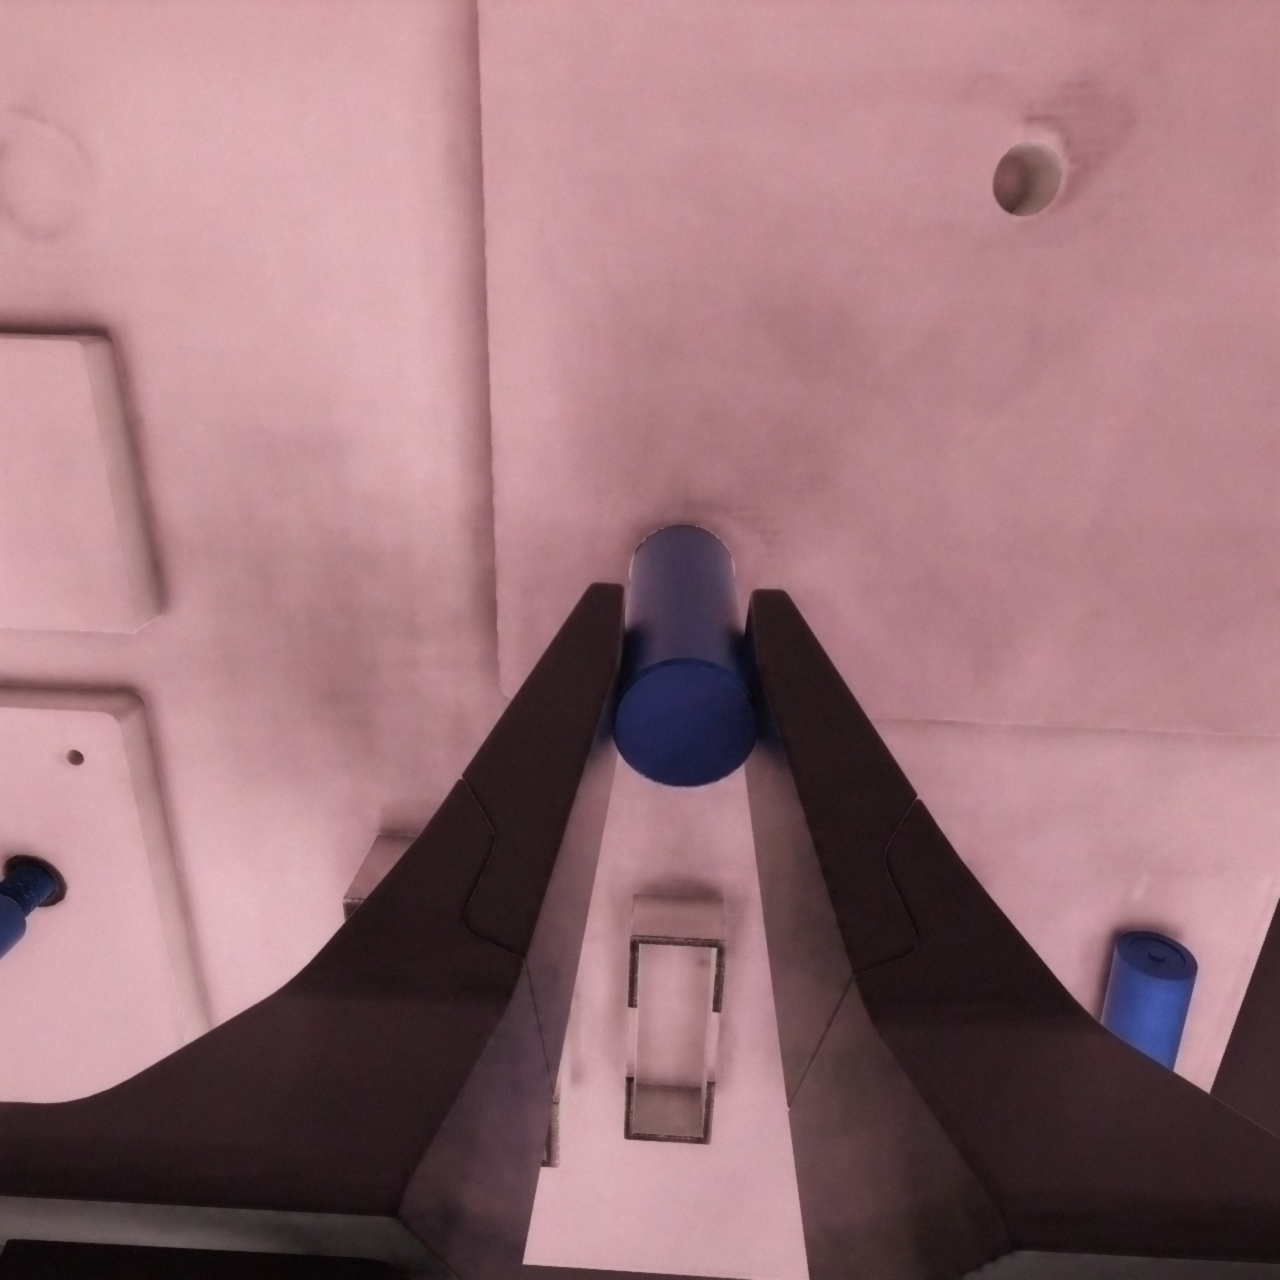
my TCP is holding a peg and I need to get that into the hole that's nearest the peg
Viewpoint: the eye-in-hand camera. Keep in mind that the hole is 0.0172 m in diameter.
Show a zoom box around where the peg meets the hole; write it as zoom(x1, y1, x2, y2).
zoom(460, 470, 830, 840)
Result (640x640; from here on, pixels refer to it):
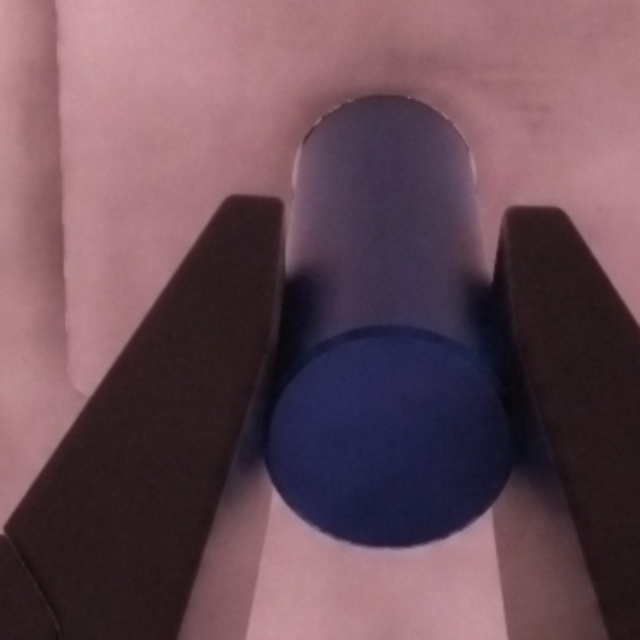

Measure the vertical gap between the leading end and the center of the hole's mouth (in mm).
3

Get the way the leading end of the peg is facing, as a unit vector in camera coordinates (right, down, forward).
[0.04, -0.40, 0.92]

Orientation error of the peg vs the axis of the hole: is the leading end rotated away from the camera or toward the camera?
Toward

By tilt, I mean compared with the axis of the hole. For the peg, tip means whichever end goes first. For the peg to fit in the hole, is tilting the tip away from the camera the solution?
Yes

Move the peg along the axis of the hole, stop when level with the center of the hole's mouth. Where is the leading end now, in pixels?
[384, 166]

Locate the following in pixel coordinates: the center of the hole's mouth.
[384, 185]

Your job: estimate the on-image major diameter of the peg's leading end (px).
175

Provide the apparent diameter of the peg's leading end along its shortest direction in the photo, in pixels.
164

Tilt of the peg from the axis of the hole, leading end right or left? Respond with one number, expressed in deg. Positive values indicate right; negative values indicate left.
-1

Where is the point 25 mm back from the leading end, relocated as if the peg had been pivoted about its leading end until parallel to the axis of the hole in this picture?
[383, 277]

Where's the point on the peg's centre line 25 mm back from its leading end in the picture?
[386, 285]

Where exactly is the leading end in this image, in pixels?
[384, 177]

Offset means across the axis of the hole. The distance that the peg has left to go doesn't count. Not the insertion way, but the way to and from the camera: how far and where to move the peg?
2 mm farther from the camera

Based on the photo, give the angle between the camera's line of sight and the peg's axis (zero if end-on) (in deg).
19
